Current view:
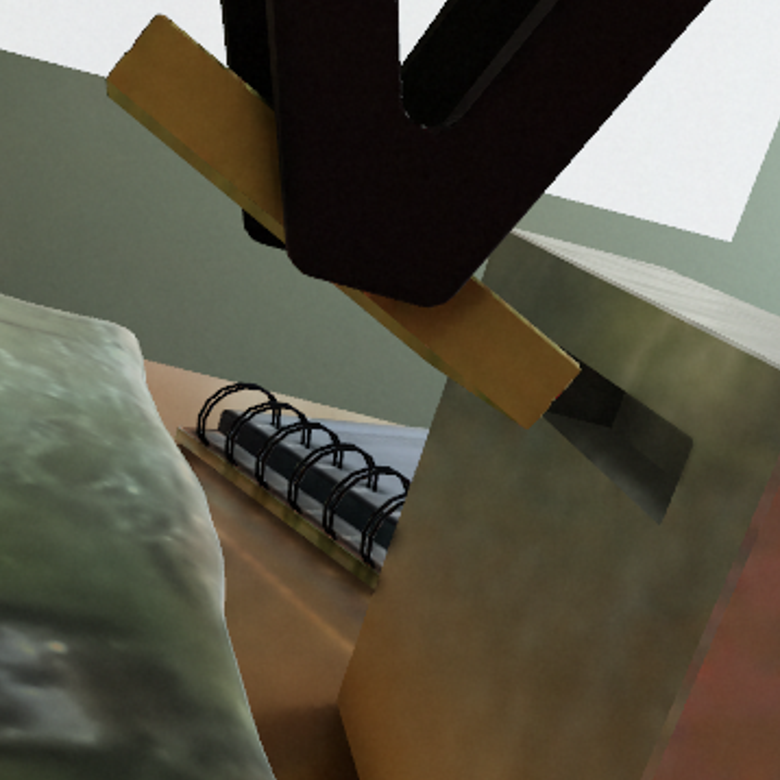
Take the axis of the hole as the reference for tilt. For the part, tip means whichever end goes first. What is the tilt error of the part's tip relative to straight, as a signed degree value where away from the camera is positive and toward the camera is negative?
+3°
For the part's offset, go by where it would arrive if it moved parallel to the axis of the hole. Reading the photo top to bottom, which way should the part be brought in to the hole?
Toward the bottom
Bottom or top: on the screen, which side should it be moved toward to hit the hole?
bottom
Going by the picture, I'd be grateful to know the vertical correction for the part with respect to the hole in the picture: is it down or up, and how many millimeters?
Down, 2.8 mm
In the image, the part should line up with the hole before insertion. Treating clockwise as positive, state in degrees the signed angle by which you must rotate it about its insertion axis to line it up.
+5°
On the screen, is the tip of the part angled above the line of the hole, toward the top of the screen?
No
